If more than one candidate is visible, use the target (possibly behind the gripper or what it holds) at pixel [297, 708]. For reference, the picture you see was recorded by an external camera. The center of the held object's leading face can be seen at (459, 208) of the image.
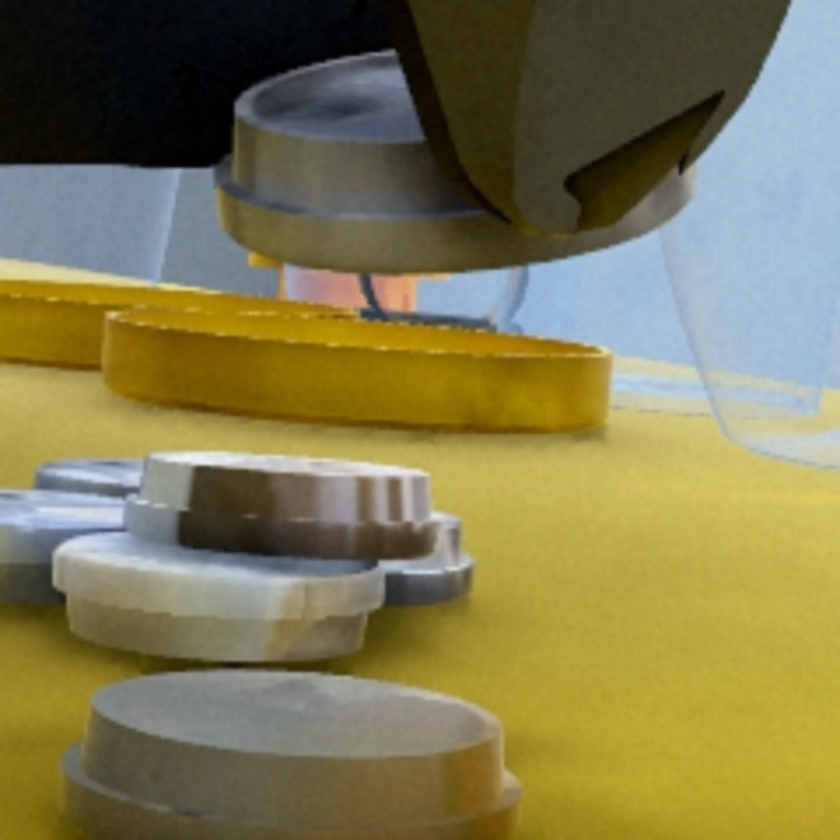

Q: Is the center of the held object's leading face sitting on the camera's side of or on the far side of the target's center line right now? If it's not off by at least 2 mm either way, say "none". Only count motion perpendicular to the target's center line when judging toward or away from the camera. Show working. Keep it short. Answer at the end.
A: Bottom at (459, 208), target at (297, 708)
Gap along the axis ≈ 28.4 mm
Pushed straight on, it lands at (424, 719)
Its miss has a component of 2.2 px towards the camera
Scale that way ≈ 3.53 px/mm
Offset = 2.2 / 3.53 = 0.6 mm
=> none
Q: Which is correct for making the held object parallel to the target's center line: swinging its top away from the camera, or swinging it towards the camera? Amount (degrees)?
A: away, 15 degrees
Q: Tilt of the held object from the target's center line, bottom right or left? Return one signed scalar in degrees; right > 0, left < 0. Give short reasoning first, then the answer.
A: Bottom at (459, 208)
10 mm back along its center line: (444, 22)
If it were straight, that would be at (472, 19)
The difference has a component of 28.7 px left
At about 18.84 px/mm, that's 28.7 / 18.84 = 1.5 mm
Its top leans asin(1.5 / 10) = 9° that way, so its bottom points right
=> 9
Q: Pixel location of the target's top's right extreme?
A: (504, 721)
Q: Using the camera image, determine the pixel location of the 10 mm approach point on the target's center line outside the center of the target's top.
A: (308, 532)
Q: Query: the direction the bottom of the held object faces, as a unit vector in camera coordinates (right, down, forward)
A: [0.06, 0.90, 0.42]
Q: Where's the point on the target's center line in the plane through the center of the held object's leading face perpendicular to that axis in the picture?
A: (328, 197)
